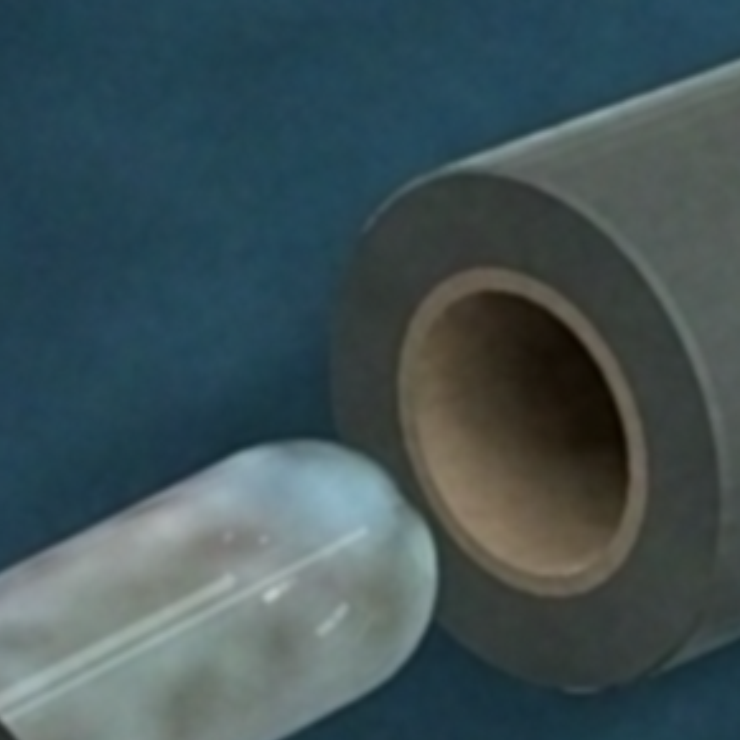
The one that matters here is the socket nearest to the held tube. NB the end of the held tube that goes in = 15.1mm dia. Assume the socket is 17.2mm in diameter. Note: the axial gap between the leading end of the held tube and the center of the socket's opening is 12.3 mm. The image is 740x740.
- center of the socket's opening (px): (521, 432)
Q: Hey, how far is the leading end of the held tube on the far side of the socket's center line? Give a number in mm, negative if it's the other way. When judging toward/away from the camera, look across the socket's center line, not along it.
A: -1.3
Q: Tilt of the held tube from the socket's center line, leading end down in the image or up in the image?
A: up
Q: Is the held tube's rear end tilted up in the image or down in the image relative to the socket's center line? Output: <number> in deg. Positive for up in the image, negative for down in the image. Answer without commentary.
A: -4.6
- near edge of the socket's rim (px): (615, 394)
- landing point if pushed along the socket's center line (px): (549, 462)
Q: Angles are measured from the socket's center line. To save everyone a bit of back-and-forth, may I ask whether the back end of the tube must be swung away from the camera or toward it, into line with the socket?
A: Toward
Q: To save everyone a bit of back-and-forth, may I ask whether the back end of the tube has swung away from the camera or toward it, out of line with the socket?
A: Away
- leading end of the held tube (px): (400, 522)
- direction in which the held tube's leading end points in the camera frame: [0.69, -0.39, 0.60]
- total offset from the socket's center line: 2.5 mm
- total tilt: 8.6°
